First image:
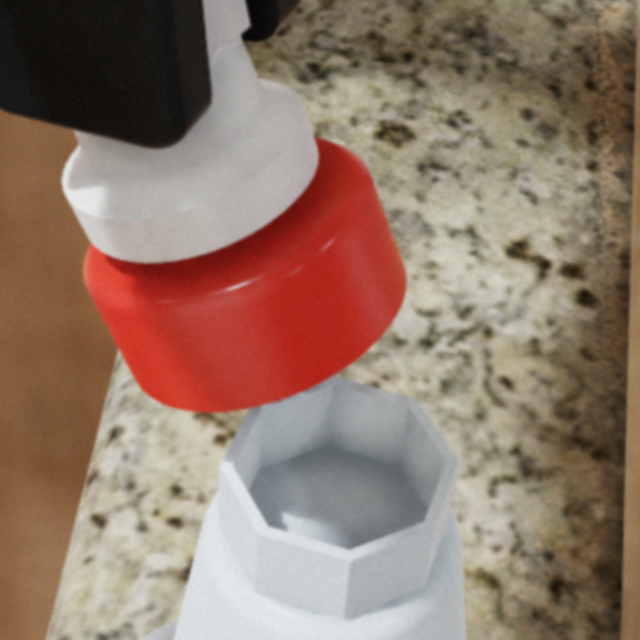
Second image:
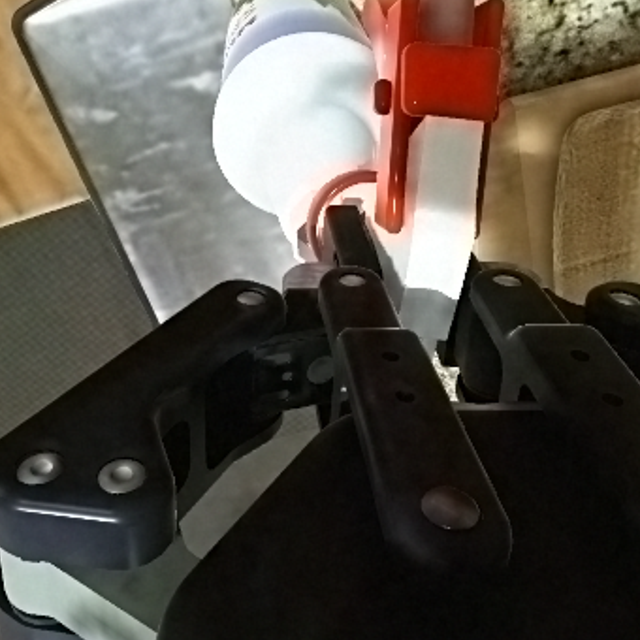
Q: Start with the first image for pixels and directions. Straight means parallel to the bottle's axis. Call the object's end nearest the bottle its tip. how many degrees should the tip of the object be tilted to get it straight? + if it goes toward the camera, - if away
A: -9°

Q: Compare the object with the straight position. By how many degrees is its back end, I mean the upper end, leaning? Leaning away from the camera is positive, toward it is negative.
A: +9°

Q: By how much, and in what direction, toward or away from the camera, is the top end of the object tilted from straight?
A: 9° away from the camera

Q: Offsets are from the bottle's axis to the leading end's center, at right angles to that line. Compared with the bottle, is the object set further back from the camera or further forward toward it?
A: Further back

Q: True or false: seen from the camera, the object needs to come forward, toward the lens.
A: True

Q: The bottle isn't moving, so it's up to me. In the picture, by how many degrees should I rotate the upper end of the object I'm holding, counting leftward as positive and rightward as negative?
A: -22°

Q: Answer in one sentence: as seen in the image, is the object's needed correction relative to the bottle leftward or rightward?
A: Its needed correction is rightward.
